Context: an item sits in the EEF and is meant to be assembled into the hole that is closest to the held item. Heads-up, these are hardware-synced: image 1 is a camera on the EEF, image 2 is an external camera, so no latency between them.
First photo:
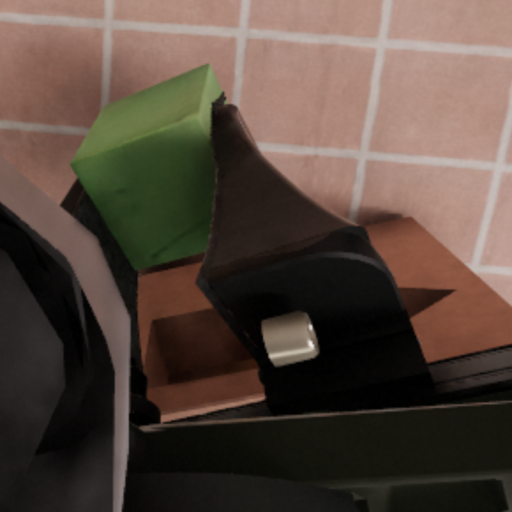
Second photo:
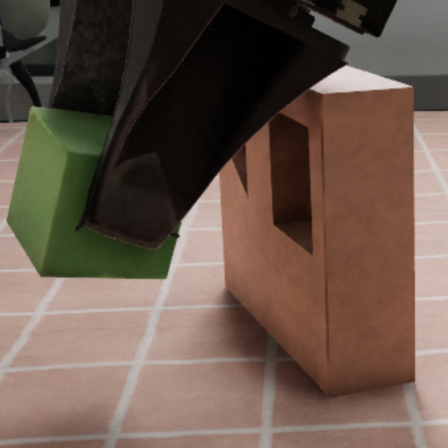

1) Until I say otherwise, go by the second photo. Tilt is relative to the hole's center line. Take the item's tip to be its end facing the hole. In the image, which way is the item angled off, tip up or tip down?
Tip down
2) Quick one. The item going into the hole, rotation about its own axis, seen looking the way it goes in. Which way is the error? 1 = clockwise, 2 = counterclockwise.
1
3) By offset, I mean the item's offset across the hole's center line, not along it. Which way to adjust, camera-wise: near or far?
Near.
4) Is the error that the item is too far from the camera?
Yes
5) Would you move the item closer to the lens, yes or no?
Yes
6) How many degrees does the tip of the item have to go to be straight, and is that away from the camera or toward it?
14°, toward the camera
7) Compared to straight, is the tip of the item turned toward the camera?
No
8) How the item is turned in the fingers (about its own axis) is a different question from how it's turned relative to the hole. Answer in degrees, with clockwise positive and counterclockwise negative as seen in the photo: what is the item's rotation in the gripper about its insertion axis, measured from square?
+4°
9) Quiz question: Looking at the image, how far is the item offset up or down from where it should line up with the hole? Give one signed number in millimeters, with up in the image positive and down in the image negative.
-1.3 mm
